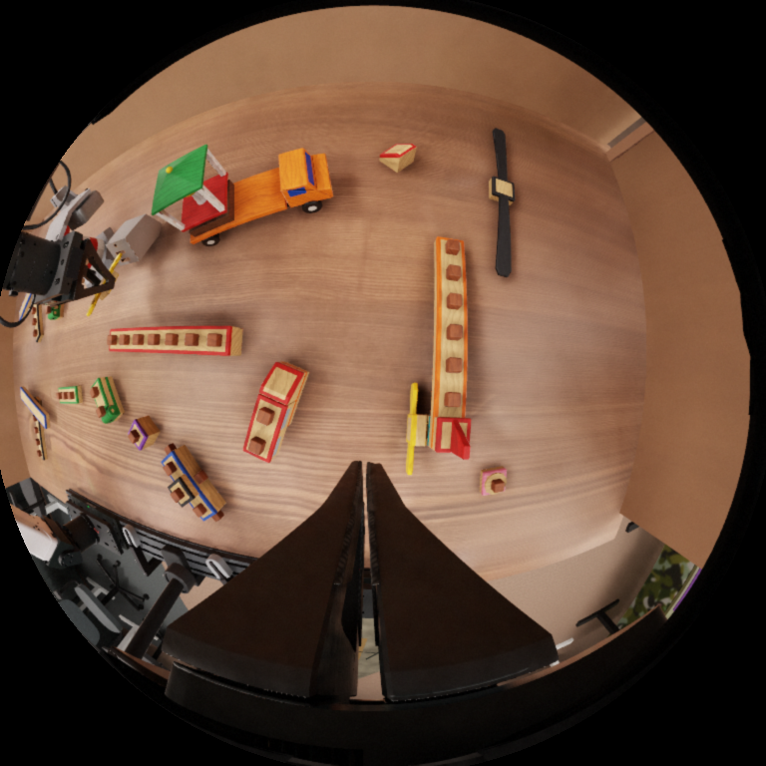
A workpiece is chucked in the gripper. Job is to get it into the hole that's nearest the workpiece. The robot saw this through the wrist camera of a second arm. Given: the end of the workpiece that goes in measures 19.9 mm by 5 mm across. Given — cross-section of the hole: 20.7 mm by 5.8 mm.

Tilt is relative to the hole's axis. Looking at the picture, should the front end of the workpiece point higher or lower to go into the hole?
lower
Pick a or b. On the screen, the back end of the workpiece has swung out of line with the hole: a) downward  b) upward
a
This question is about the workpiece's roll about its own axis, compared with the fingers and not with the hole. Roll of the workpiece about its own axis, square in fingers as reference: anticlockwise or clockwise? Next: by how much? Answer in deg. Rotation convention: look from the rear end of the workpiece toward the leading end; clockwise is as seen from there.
Hard to tell from this view: probably between 13 deg anticlockwise and 45 deg anticlockwise. A closer look or another angle would help.
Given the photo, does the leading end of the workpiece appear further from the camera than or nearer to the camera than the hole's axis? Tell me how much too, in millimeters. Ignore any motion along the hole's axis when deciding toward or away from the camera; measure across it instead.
Hard to tell from this view: probably between 7.0 mm nearer and 5.0 mm further. I'd look again from closer, or from another side.
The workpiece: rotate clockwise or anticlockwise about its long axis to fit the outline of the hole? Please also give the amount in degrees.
Can't tell exactly from this view: somewhere between 27 deg clockwise and 5 deg anticlockwise. I'd look again from closer, or from another side.
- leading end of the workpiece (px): [120, 254]
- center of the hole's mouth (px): [120, 252]
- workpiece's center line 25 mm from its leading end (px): [111, 268]
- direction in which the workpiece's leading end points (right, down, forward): [0.02, -0.94, 0.34]
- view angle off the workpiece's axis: 59 deg
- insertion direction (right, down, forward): [0.05, -0.91, 0.40]
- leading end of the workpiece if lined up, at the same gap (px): [119, 254]
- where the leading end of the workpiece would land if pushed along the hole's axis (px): [121, 253]
